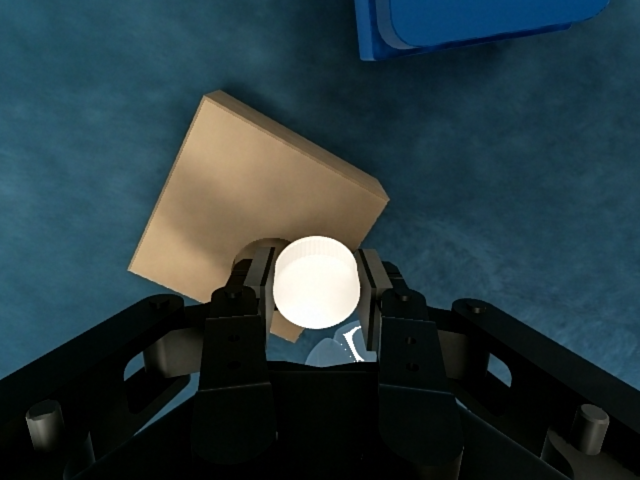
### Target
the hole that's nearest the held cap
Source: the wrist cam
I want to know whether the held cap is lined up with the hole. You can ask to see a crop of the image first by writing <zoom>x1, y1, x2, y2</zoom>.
<zoom>210, 110, 470, 370</zoom>
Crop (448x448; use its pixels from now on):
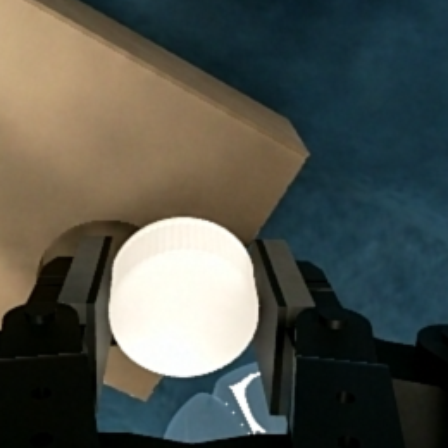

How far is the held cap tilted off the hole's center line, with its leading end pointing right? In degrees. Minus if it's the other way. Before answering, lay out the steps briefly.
Leading end at (182, 281)
10 mm back along its center line: (183, 305)
If it were straight, that would be at (183, 304)
The difference has a component of 0.0 px left
At about 4.74 px/mm, that's 0.0 / 4.74 = 0.0 mm
Its back end leans asin(0.0 / 10) = 0° that way
Answer: 0

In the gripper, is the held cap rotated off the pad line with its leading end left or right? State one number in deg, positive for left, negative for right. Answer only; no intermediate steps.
1

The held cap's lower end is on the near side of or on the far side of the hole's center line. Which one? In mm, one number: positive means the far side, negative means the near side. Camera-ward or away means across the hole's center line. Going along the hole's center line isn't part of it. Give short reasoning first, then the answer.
Leading end at (182, 281), hole at (108, 285)
Gap along the axis ≈ 6.3 mm
Pushed straight in, it lands at (181, 268)
Its miss has a component of 20.1 px to the near side
Scale that way ≈ 3.81 px/mm
Offset = 20.1 / 3.81 = 5.3 mm
Answer: -5.3

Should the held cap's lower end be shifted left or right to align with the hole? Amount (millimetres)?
16.9 mm left

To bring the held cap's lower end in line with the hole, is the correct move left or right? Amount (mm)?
16.9 mm left

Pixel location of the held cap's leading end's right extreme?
(253, 284)

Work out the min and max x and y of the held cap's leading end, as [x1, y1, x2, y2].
[111, 217, 253, 340]

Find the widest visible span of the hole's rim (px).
143

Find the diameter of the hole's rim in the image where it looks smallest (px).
125

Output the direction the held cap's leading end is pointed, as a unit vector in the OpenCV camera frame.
[-0.03, -0.44, 0.90]
